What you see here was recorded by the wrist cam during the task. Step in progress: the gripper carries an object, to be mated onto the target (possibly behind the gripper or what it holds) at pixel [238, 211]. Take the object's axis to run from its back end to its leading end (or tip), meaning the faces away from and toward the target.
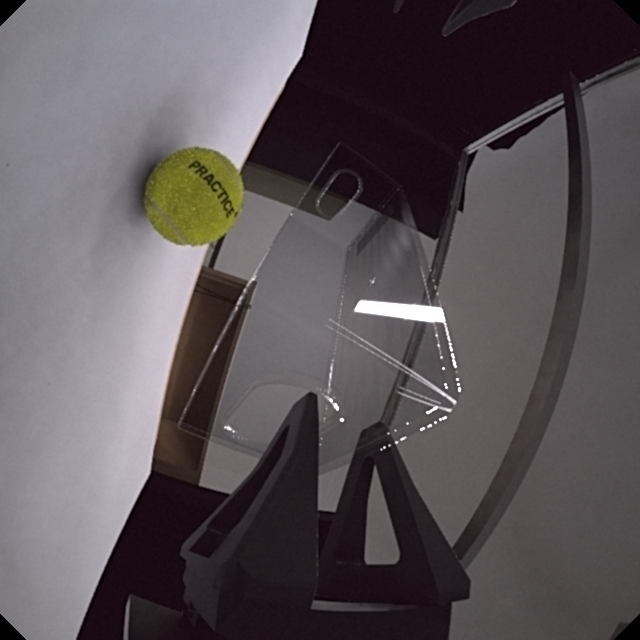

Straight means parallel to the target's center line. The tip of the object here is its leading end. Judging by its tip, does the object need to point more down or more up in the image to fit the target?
down
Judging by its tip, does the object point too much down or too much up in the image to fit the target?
up
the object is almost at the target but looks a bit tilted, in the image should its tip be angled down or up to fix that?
its tip should be angled down.
